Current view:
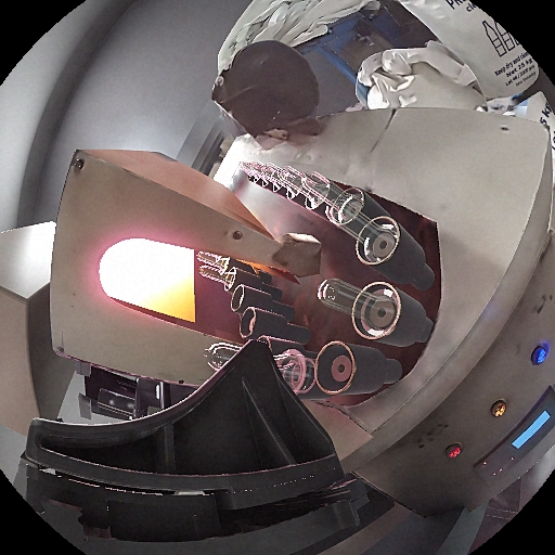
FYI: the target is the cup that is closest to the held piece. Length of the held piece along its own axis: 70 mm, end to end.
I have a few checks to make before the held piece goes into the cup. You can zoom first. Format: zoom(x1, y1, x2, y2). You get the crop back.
zoom(160, 220, 430, 490)
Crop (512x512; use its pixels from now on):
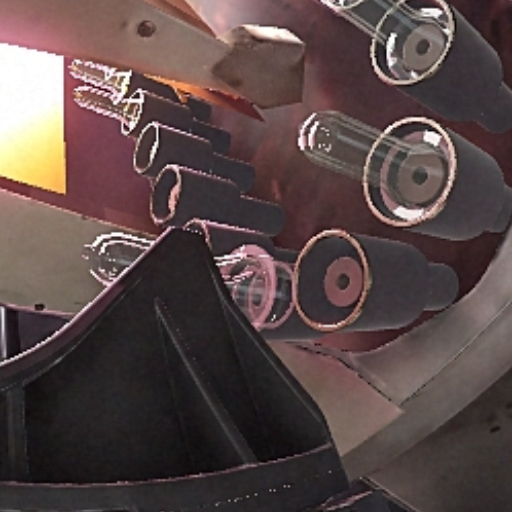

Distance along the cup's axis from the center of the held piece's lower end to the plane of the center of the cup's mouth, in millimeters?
18.7 mm

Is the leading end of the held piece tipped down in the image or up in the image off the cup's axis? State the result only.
Down

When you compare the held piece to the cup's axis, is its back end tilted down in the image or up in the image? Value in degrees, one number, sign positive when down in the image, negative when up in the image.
-4

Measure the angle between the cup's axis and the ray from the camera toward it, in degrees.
42

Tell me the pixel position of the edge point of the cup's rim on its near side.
x=364, y=282

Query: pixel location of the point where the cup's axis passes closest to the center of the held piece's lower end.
x=291, y=277

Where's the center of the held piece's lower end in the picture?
x=270, y=294

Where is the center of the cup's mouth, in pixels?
x=327, y=280

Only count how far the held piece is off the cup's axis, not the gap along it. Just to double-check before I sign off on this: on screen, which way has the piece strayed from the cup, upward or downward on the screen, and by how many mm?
Downward, 6.8 mm

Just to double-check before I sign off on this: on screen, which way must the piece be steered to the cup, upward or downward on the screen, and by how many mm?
Upward, 6.8 mm

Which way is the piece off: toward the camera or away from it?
Away from the camera, 9.5 mm.

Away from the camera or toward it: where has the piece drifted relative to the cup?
Away from it

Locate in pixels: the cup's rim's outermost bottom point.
x=322, y=325

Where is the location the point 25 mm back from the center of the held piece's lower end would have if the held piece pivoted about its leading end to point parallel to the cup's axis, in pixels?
x=212, y=289

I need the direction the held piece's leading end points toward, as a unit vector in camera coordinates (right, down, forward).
[0.79, 0.38, 0.48]

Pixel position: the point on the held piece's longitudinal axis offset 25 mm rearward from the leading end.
x=214, y=283

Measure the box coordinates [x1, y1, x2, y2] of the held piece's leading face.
[247, 260, 296, 328]
